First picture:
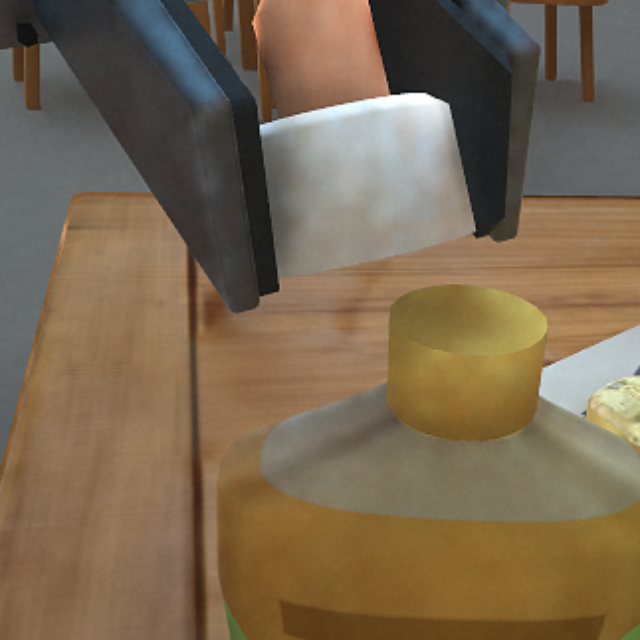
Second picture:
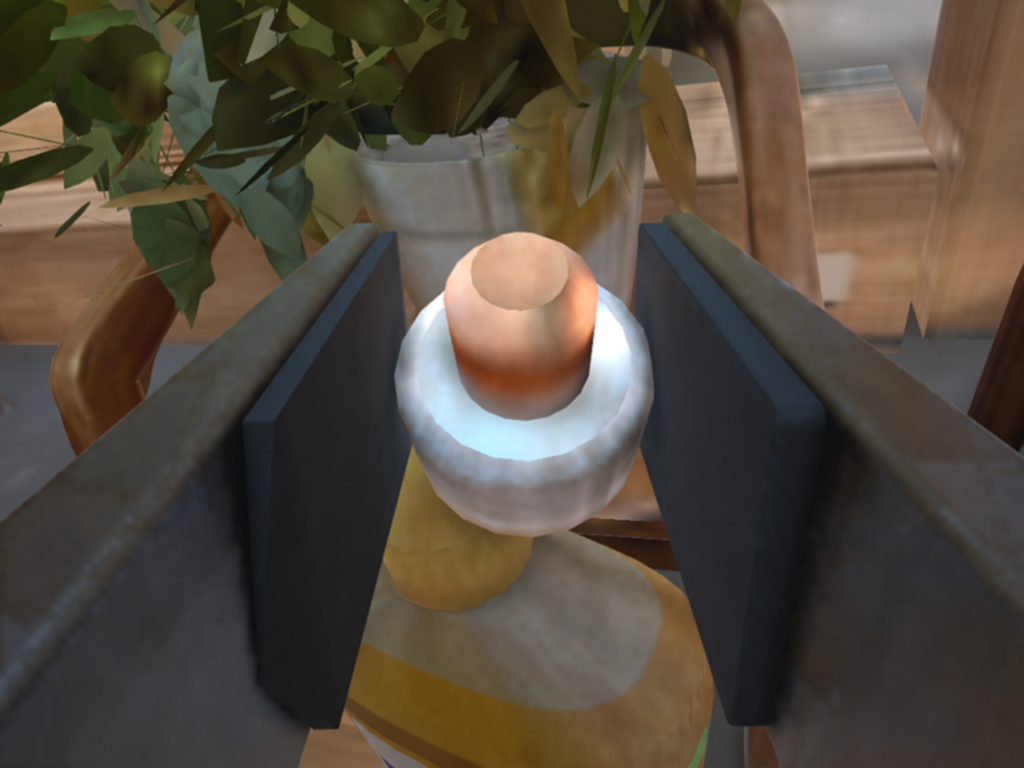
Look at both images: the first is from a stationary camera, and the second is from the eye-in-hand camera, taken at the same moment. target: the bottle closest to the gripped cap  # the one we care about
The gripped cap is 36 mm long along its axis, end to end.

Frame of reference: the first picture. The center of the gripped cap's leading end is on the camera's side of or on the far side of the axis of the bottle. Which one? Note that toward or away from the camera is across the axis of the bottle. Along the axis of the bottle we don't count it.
Camera's side
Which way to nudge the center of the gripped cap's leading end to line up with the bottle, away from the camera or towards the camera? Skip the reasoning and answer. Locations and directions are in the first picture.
Away
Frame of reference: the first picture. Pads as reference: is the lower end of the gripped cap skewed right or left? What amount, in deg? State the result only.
Left, 1 degree
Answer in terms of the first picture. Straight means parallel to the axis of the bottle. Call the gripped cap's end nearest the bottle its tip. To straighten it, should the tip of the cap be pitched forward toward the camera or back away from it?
The tip should be pitched back away from the camera.
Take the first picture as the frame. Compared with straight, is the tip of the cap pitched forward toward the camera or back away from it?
The tip is pitched forward toward the camera.
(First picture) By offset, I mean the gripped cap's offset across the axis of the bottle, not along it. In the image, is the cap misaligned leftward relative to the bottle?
Yes
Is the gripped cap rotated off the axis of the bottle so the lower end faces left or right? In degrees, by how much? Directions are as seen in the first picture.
Right, 16 degrees
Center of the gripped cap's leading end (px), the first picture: (371, 252)
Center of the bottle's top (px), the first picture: (469, 317)
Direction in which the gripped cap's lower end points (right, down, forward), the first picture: [0.21, 0.92, 0.32]
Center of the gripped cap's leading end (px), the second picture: (526, 428)
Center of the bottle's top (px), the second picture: (439, 485)
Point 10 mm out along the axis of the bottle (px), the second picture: (422, 439)
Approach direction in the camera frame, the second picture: [0.17, 0.76, 0.62]
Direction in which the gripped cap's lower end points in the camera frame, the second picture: [0.04, 0.47, 0.88]
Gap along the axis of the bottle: 11.6 mm
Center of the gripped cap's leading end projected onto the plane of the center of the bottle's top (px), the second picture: (539, 484)
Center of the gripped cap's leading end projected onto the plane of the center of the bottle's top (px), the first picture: (370, 325)
